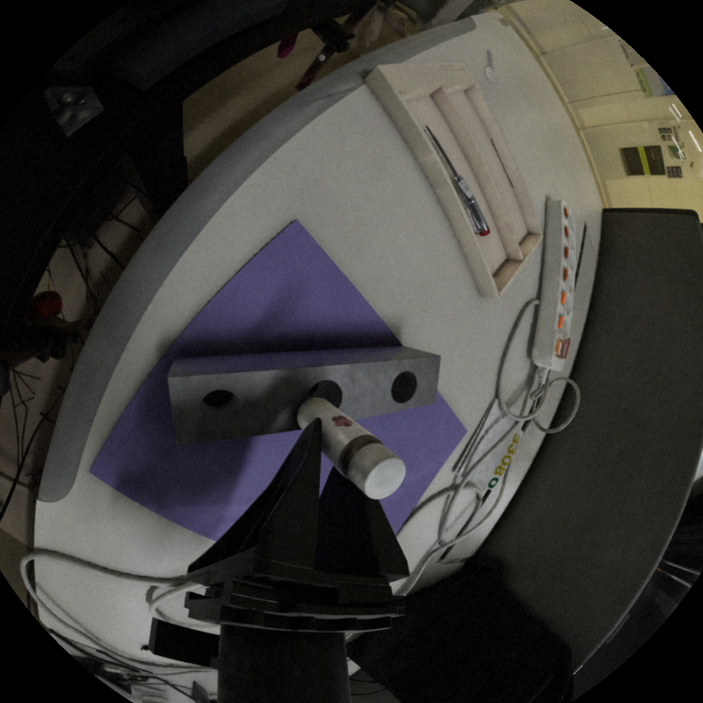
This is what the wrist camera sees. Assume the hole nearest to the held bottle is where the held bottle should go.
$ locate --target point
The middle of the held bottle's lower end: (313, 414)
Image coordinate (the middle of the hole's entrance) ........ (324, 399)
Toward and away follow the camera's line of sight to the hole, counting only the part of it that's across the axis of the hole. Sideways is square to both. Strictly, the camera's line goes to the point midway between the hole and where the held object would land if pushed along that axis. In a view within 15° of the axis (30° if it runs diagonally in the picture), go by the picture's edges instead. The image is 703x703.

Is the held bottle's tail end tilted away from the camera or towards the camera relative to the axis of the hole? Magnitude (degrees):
Towards, 0.3 degrees
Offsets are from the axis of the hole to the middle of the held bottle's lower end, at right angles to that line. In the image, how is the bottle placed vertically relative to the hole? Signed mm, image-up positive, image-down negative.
-12 mm
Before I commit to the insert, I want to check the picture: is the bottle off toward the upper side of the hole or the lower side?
It's off toward the lower side in the picture.
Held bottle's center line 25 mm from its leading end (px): (330, 430)
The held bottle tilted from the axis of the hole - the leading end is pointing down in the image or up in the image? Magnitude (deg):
Down, 0.3 degrees
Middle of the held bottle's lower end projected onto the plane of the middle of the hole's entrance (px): (313, 413)
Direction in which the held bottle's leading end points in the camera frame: [-0.49, -0.17, 0.86]
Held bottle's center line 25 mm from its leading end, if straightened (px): (330, 430)
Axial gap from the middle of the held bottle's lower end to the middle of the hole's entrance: 1 mm
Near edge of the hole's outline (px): (311, 387)
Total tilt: 0.4 degrees
